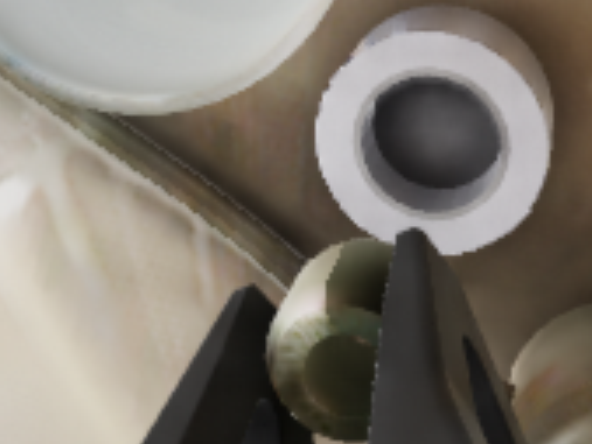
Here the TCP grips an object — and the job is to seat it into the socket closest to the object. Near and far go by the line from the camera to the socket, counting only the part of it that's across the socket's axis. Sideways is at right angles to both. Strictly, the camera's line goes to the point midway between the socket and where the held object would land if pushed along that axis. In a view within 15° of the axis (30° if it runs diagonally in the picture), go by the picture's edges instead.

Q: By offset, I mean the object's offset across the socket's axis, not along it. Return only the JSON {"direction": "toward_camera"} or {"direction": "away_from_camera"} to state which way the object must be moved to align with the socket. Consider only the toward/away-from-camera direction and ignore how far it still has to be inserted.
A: {"direction": "toward_camera"}

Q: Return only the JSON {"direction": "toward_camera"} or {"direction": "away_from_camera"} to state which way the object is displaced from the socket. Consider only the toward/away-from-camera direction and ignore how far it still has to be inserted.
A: {"direction": "away_from_camera"}

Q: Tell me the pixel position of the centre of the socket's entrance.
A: (430, 144)

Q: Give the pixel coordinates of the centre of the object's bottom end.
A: (371, 307)

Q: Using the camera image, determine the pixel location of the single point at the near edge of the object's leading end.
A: (397, 241)

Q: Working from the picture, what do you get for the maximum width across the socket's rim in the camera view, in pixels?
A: 144 px

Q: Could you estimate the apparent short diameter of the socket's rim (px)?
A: 134 px

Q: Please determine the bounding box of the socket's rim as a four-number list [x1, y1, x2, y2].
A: [360, 75, 502, 212]

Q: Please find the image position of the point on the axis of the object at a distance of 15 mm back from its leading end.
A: (350, 366)

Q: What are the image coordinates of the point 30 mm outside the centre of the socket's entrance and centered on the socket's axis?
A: (401, 218)

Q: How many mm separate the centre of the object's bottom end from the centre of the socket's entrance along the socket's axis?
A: 29.0 mm

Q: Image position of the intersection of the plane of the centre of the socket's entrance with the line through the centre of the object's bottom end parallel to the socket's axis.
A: (404, 223)

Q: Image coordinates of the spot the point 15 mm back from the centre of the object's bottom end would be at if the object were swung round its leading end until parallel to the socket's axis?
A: (349, 365)
